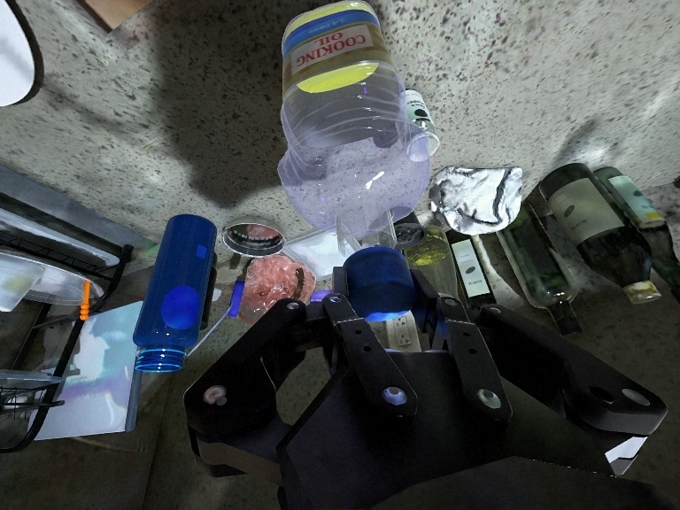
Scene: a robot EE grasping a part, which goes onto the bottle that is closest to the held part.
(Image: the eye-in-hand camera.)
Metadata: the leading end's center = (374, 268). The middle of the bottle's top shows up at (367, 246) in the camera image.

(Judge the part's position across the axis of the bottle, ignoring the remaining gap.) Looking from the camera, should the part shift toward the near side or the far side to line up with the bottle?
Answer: Near side

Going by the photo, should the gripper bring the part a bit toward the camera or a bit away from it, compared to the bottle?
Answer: A bit toward the camera, 13 mm.

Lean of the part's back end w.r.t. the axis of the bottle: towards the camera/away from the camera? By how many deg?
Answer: towards, 12°

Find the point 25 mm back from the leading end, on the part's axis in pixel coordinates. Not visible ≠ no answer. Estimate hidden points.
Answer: (379, 301)

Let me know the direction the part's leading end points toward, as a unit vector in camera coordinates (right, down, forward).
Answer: [-0.05, -0.74, 0.67]

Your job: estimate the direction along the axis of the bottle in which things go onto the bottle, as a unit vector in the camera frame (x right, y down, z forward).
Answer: [-0.08, -0.86, 0.51]

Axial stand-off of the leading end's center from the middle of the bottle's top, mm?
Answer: 9 mm

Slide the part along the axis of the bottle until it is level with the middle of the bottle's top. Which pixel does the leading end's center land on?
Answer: (372, 256)

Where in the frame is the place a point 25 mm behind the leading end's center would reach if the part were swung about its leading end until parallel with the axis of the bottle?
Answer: (380, 305)

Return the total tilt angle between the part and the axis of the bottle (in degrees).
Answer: 12°
